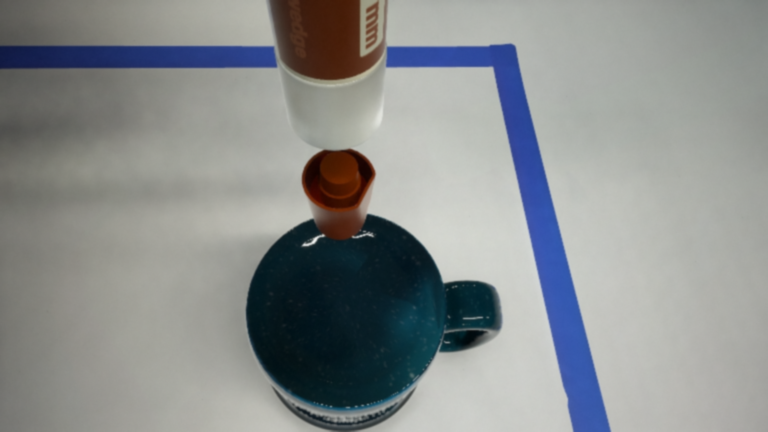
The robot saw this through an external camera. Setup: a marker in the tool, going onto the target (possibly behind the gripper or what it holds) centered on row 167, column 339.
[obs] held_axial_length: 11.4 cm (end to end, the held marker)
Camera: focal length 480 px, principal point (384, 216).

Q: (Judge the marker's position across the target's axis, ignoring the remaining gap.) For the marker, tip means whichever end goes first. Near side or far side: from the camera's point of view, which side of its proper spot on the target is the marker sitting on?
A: Near side

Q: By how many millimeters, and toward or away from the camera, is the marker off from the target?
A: 4.0 mm toward the camera.

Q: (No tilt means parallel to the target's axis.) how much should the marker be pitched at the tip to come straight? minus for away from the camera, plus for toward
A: -3°

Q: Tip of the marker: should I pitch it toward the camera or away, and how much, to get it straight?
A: Away, 3°

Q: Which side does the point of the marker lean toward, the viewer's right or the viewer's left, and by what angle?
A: The viewer's right, 2°

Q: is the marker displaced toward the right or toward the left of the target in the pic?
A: toward the left
